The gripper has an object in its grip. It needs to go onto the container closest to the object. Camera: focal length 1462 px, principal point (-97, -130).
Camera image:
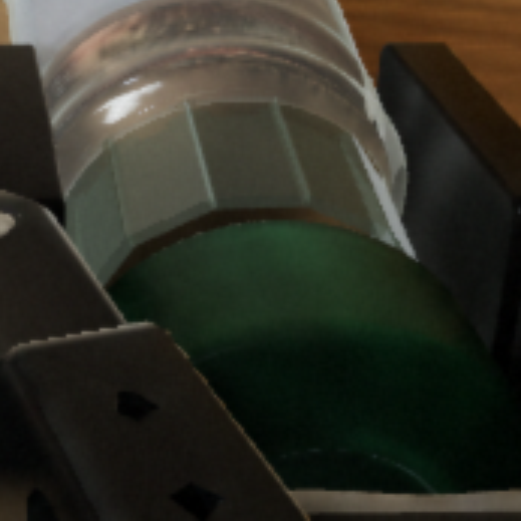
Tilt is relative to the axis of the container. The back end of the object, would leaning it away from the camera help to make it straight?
Yes
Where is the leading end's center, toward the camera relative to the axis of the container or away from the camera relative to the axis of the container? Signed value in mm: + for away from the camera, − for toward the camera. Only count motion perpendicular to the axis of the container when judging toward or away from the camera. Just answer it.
2
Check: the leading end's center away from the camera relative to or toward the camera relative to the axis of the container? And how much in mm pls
Away, 2 mm
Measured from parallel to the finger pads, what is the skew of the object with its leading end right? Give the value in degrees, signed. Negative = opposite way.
1
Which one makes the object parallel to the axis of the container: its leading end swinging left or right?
Right
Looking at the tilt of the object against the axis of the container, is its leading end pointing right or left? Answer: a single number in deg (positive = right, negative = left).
-2
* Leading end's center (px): (266, 401)
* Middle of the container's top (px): (249, 329)
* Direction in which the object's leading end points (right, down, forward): [0.02, -0.33, 0.94]
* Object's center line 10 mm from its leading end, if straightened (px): (291, 492)
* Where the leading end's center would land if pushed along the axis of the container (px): (251, 343)
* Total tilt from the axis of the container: 9 degrees
